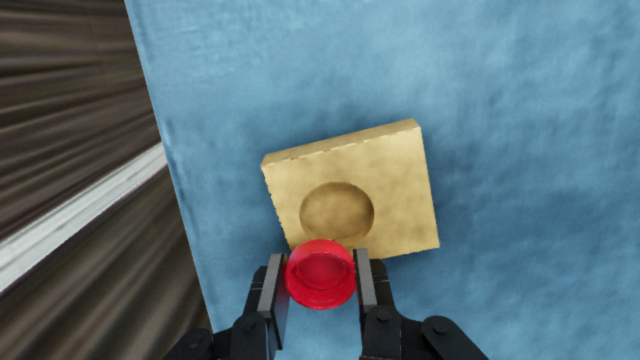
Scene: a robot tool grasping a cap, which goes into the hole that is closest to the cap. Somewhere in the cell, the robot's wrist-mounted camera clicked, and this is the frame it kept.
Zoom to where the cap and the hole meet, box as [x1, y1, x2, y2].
[230, 130, 460, 360]
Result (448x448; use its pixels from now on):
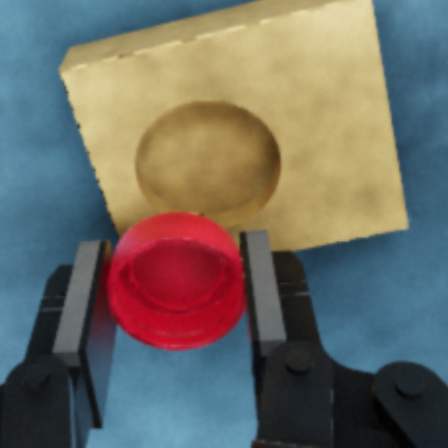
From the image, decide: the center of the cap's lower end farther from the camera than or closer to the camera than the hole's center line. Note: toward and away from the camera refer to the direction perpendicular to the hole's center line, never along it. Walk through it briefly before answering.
Leading end at x=177, y=264, hole at x=207, y=167
Gap along the axis ≈ 7.4 mm
Pushed straight in, it lands at x=178, y=246
Its miss has a component of 79.3 px farther from the camera
Scale that way ≈ 3.42 px/mm
Offset = 79.3 / 3.42 = 23.2 mm
=> Farther
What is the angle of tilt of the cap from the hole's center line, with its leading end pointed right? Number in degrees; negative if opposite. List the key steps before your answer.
Leading end at x=177, y=264
10 mm back along its center line: x=176, y=290
If it were straight, that would be at x=176, y=290
The difference has a component of 0.8 px right
At about 4.26 px/mm, that's 0.8 / 4.26 = 0.2 mm
Its back end leans asin(0.2 / 10) = 1° that way, so its leading end points left
=> -1
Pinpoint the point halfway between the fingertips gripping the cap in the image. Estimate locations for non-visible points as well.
x=177, y=282
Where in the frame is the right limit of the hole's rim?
x=281, y=168
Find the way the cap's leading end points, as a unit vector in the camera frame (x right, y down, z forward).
[0.01, -0.40, 0.91]
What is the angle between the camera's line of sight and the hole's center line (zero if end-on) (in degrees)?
29
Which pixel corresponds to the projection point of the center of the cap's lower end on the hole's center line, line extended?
x=208, y=183
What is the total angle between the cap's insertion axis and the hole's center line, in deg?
1
